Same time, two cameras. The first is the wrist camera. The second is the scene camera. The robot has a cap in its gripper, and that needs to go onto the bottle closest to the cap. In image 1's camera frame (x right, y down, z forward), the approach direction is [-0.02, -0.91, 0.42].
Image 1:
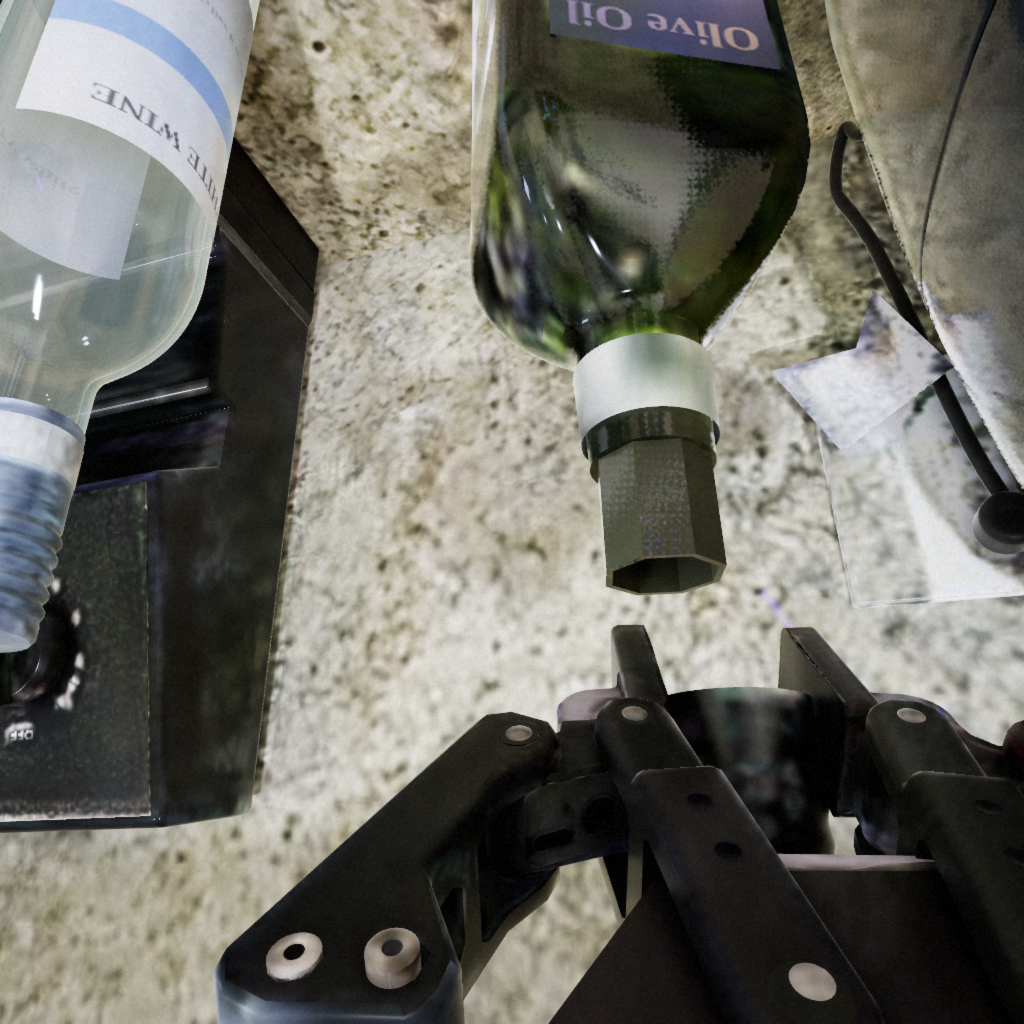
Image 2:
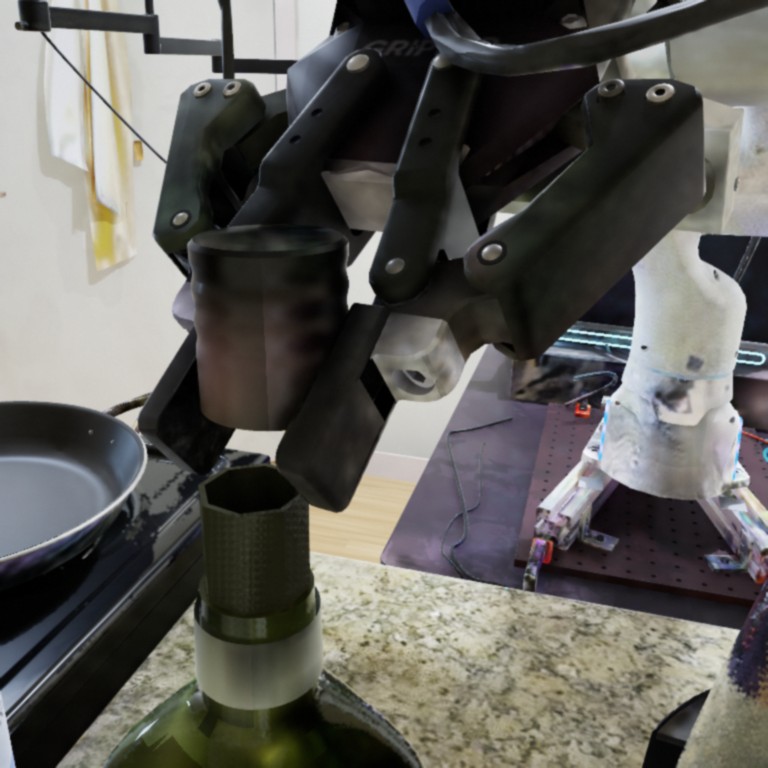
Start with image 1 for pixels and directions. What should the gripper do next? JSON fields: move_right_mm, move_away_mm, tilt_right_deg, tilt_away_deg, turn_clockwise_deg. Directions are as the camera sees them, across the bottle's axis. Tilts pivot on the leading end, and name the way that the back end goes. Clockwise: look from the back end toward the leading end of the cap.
{"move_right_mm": -9.6, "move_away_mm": -5.8, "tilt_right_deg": 1, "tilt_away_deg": 0, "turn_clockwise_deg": 0}
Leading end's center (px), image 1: [728, 703]
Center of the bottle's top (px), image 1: [664, 576]
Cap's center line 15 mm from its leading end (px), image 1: [737, 784]
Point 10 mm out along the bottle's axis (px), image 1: [669, 623]
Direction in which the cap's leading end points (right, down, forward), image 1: [0.01, -0.91, 0.42]
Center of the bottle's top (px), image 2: [253, 488]
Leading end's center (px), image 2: [276, 401]
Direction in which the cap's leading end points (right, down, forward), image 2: [0.00, 0.94, 0.35]
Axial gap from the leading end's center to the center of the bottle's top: 25 mm
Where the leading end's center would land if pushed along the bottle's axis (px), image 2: [279, 508]
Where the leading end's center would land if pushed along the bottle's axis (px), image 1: [712, 580]
